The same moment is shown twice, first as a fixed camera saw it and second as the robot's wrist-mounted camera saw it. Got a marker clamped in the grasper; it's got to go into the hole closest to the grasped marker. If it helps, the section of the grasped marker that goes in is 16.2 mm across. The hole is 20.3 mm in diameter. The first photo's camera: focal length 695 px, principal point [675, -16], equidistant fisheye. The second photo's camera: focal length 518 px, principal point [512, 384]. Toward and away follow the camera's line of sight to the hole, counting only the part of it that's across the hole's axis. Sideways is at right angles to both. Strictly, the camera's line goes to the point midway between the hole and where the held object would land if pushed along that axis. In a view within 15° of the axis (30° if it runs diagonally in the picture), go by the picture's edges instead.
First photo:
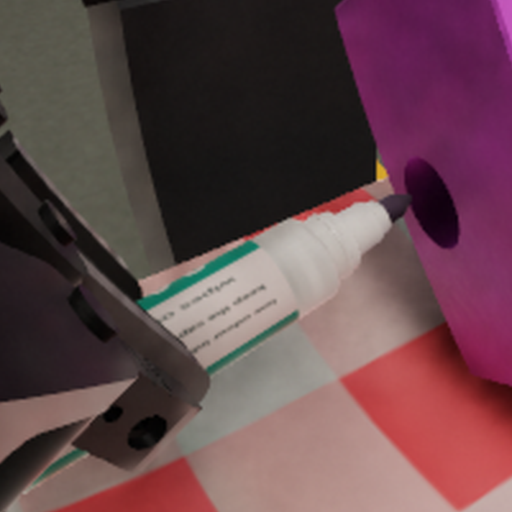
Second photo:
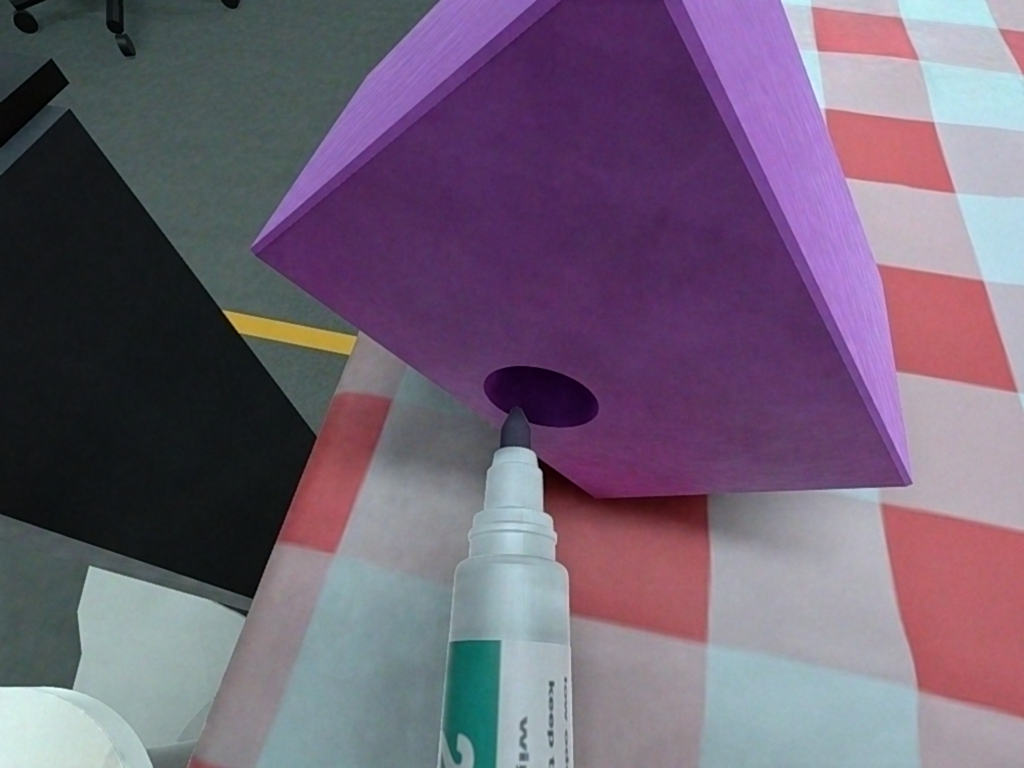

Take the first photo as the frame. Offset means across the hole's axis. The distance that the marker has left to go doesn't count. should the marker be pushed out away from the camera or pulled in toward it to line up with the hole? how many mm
pulled in toward the camera, 2.0 mm
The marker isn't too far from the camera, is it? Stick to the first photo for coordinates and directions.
Yes, it is.
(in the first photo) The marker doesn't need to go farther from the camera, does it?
No, it doesn't.
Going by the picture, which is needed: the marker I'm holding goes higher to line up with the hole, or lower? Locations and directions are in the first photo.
lower
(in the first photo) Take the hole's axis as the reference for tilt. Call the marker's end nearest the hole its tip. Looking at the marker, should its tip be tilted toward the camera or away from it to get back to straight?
toward
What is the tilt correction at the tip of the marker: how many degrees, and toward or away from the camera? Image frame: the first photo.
9° toward the camera
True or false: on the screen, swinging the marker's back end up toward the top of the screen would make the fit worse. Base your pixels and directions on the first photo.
False
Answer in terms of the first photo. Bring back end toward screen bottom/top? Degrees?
Toward screen top, 8°
